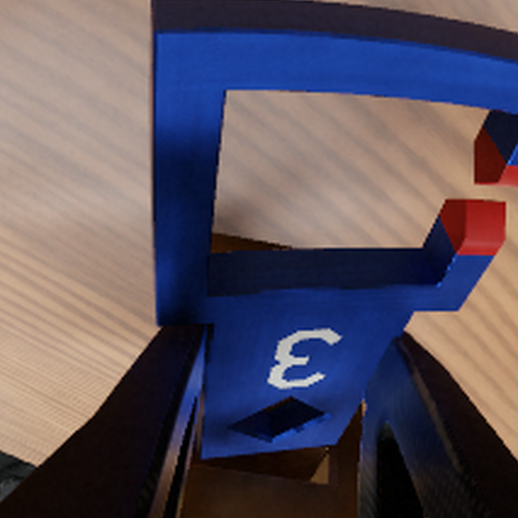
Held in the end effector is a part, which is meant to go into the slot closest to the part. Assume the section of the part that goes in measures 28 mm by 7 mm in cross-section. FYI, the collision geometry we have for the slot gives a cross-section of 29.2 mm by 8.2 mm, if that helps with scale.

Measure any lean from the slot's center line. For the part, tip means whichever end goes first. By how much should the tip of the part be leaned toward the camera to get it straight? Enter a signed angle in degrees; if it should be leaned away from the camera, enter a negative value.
4°
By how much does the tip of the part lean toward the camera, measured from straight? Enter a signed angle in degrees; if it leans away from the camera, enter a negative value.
-4°
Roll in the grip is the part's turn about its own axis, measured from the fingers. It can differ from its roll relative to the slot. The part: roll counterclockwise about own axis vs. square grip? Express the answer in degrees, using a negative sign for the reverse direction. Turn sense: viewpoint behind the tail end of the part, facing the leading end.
+15
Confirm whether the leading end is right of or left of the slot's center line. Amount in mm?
0.0 mm
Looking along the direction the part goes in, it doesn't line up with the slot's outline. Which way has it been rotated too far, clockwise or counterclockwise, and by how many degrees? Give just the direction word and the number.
counterclockwise 15
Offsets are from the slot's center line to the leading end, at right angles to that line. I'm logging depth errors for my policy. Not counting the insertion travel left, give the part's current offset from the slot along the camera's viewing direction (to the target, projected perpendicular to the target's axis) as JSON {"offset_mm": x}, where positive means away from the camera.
{"offset_mm": 3.4}
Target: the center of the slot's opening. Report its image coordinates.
[258, 455]
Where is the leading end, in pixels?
[266, 436]
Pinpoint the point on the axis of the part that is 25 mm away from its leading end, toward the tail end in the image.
[287, 374]
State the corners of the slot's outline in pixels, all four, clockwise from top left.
[190, 426], [329, 448], [328, 484], [184, 462]
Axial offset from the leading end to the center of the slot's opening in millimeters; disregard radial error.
2.5 mm
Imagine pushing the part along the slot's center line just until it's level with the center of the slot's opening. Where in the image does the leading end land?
[264, 441]
